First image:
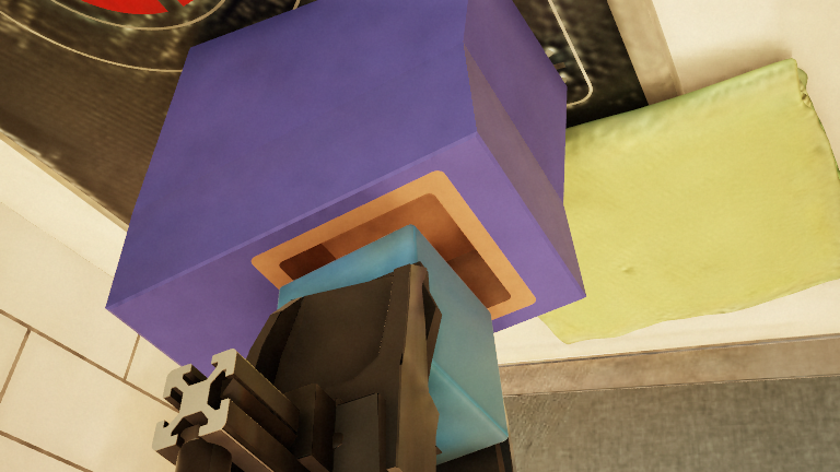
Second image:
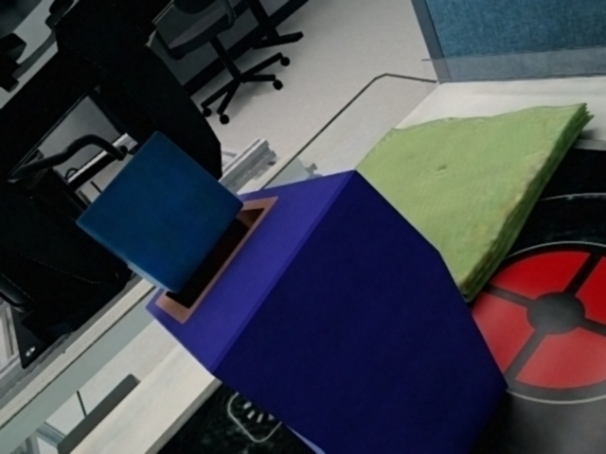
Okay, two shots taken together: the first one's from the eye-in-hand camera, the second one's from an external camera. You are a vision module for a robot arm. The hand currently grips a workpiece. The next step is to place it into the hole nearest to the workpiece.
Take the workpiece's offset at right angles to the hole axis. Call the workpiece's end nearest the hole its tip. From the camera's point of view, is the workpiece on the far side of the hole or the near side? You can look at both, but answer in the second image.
The near side
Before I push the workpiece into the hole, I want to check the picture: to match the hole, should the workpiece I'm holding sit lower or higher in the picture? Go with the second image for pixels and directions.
higher
